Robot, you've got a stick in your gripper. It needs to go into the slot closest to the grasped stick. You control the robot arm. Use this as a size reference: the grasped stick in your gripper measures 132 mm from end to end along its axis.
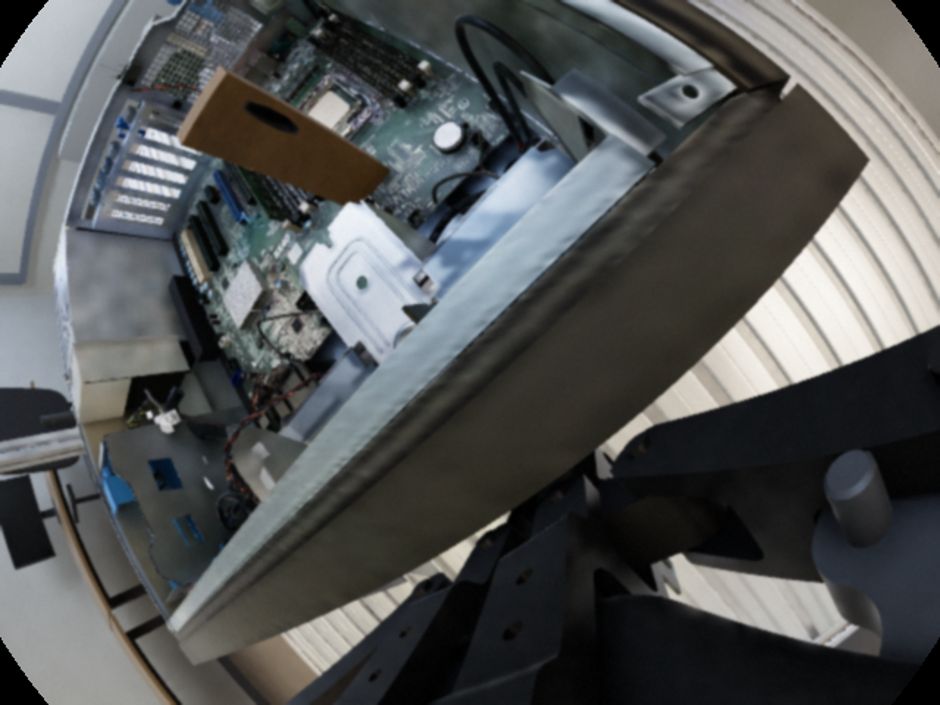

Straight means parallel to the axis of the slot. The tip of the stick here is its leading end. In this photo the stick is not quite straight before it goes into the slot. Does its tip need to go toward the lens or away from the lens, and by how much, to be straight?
Away from the lens, 7.2°
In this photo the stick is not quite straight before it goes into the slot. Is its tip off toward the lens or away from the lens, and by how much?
Toward the lens, 7.2°
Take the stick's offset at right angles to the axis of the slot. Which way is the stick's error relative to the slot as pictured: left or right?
Left
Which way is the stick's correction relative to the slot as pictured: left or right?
Right
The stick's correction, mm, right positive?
3.8 mm
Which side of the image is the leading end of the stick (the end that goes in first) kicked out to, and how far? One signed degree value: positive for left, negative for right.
2.5°
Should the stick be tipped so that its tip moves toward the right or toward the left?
Its tip should move toward the right.
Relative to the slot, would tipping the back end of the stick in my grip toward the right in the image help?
No
